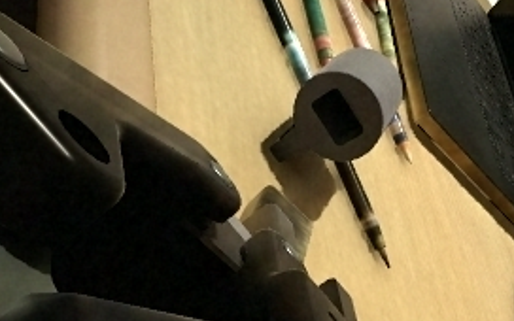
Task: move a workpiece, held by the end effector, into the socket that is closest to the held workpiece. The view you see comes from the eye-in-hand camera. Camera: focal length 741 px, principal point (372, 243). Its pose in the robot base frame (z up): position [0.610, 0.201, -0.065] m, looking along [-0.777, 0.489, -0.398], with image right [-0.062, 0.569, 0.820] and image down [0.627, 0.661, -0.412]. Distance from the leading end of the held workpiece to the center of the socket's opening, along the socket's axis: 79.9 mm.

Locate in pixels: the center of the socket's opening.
(337, 117)

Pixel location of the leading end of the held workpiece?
(280, 215)

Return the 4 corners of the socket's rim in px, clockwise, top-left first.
(309, 103), (336, 86), (365, 132), (338, 147)

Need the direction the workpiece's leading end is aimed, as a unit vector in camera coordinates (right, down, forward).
[0.03, -0.39, 0.92]

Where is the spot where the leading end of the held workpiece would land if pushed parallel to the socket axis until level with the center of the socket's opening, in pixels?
(345, 131)

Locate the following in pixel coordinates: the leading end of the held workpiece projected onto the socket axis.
(268, 197)

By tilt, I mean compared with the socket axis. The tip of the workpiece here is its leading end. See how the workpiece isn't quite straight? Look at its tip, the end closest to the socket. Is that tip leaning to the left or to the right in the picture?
Left

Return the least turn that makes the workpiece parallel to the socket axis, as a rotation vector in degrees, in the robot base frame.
[3, 10, -3]

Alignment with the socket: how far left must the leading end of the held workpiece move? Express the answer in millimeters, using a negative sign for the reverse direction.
3.2

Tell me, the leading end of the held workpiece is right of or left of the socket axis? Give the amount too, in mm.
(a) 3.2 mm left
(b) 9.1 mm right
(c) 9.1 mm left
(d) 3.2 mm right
d

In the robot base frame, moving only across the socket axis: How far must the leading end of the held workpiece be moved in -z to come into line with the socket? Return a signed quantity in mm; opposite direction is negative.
-0.3

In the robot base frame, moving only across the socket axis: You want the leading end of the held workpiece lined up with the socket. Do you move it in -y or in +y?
-y

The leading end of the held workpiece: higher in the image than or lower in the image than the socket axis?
Lower

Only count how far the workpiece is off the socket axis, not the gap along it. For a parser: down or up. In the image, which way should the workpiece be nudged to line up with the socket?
up

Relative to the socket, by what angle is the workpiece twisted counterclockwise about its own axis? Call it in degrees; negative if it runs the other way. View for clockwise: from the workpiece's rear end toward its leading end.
11

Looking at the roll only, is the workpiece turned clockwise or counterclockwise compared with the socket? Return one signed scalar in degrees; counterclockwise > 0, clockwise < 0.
11

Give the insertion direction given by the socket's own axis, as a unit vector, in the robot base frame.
[-0.97, 0.26, 0.00]
